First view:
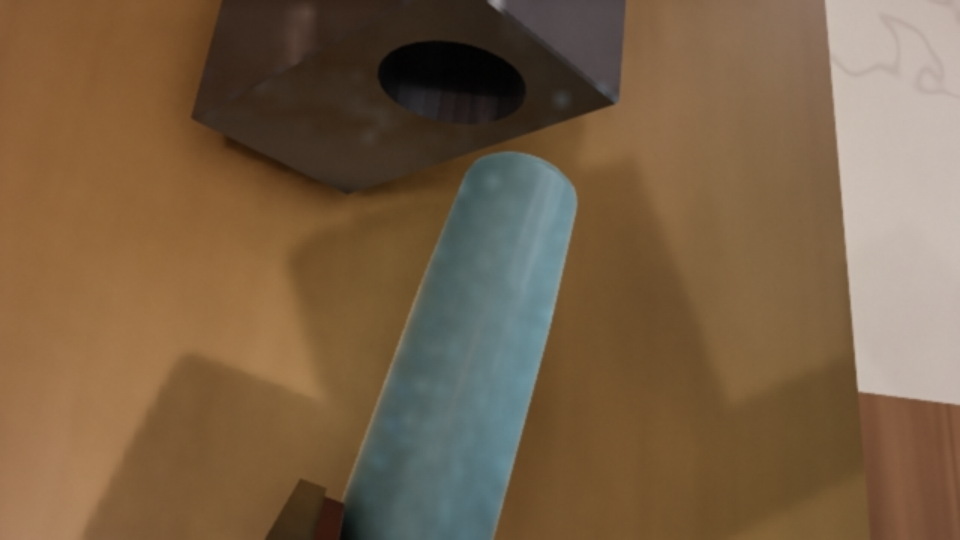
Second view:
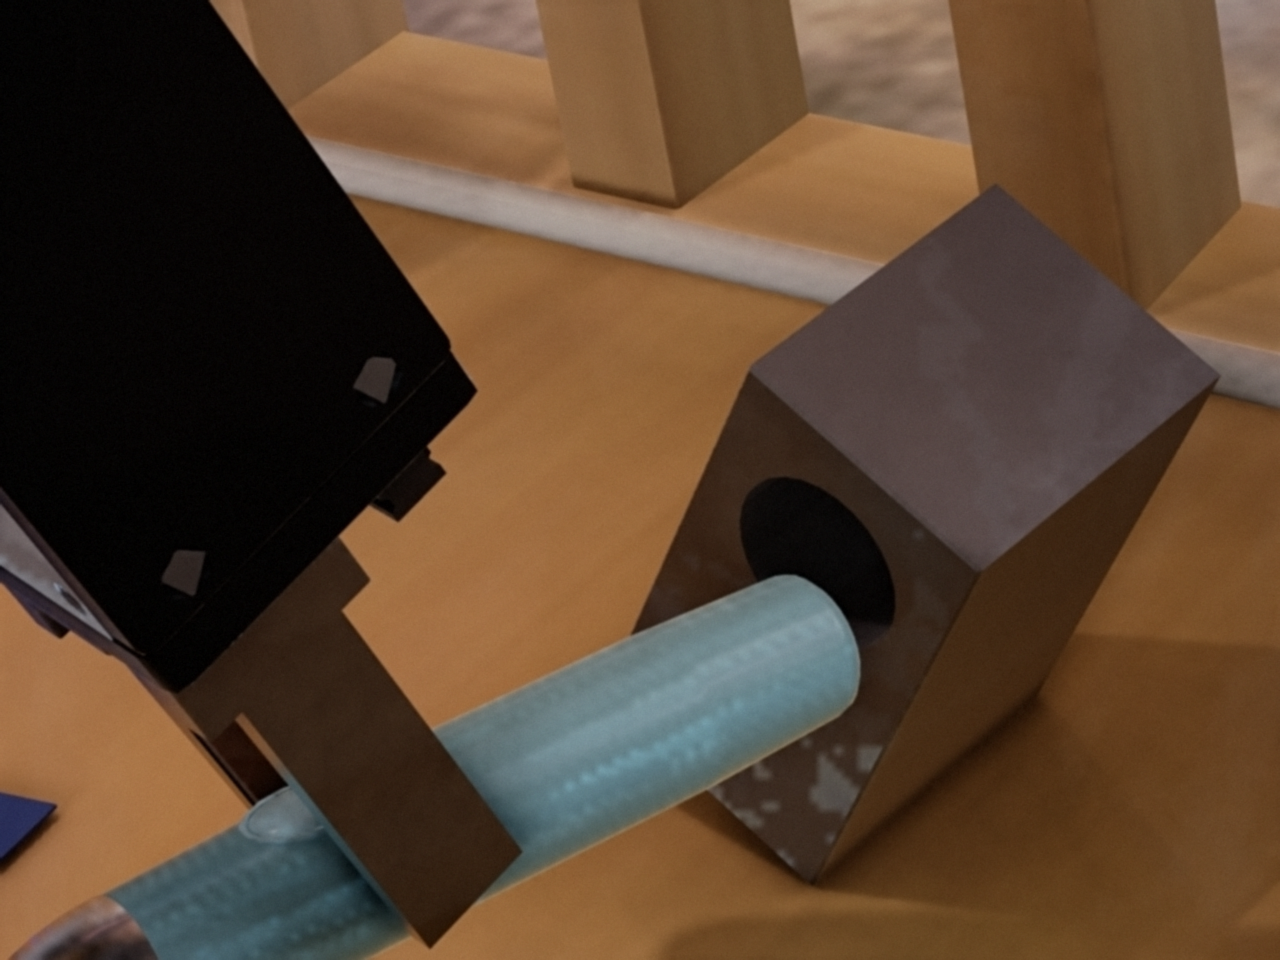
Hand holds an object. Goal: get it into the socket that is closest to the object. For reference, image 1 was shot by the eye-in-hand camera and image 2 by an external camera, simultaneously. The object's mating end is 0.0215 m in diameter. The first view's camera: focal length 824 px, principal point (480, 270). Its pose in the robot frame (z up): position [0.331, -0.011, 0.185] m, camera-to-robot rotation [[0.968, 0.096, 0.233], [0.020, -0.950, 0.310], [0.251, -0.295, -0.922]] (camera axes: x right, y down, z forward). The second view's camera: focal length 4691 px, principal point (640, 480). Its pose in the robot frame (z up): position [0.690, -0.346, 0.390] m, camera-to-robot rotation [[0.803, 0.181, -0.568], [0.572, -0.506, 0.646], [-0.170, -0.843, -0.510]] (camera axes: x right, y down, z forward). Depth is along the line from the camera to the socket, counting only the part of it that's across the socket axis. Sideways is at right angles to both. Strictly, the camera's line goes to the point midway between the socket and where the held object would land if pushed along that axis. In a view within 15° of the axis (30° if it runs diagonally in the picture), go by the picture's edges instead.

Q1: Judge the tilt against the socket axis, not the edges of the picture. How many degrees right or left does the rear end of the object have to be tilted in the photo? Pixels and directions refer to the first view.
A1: 10° right.
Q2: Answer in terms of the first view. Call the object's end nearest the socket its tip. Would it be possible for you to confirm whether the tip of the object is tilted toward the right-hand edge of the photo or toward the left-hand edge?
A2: It is tilted toward the right-hand edge.
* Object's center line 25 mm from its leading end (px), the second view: (668, 712)
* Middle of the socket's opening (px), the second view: (816, 564)
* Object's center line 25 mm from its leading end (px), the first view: (484, 307)
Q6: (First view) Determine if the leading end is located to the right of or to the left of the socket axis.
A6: Right
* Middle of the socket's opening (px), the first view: (452, 85)
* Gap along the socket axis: 16.1 mm
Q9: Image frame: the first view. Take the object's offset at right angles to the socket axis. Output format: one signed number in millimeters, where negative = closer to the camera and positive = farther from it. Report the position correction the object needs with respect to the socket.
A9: -0.7
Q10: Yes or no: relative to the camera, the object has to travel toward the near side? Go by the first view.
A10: Yes
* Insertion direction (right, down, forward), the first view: [0.12, -0.94, 0.33]
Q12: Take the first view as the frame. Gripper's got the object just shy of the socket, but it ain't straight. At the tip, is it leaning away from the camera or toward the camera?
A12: Away
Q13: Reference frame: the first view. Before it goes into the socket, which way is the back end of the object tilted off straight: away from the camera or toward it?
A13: The back end is tilted 7° toward the camera.
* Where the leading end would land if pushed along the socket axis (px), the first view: (533, 98)
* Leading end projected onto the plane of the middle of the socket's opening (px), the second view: (898, 576)
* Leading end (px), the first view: (524, 180)
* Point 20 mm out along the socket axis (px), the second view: (720, 640)
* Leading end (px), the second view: (821, 638)
